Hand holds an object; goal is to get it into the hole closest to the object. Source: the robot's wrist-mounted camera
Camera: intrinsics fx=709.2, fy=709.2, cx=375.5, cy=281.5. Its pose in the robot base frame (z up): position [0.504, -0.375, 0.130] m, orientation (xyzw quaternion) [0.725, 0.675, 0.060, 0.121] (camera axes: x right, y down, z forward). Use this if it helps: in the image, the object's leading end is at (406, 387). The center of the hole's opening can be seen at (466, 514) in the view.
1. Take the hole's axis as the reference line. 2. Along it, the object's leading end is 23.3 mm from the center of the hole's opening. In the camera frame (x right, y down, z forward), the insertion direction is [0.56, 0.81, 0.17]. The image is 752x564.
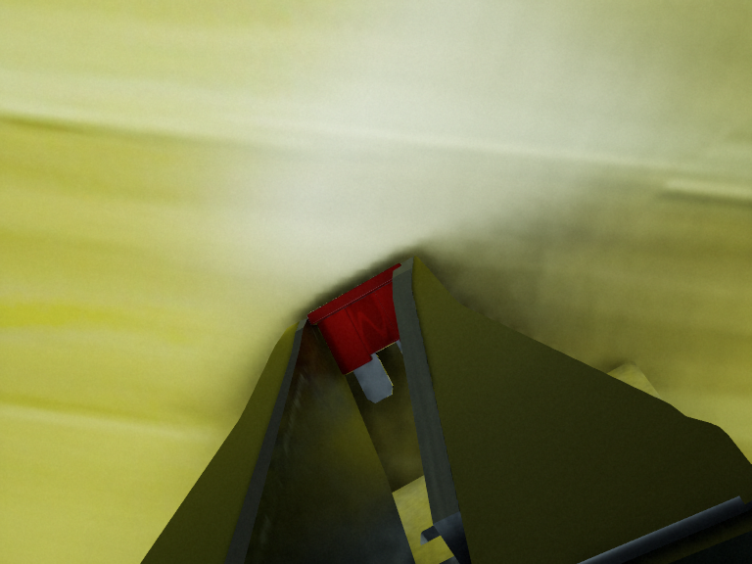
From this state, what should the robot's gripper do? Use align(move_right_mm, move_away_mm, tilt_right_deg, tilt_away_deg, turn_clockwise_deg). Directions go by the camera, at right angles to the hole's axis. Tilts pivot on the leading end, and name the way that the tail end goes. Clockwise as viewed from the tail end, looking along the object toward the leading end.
align(-4.2, -5.1, -8, -18, 1)

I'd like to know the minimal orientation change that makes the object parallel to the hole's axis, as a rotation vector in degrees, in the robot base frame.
[-9, 17, 3]

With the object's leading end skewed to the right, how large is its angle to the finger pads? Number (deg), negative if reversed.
2

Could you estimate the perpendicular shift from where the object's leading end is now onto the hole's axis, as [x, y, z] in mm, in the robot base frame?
[1.3, -2.3, 6.0]

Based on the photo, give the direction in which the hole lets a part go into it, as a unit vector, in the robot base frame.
[0.87, 0.49, 0.00]

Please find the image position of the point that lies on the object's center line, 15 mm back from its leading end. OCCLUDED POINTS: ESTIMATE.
(367, 311)

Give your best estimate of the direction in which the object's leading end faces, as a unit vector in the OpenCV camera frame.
[0.46, 0.88, -0.14]

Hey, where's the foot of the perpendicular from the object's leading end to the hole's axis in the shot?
(392, 409)

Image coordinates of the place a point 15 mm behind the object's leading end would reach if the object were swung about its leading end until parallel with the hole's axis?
(358, 318)
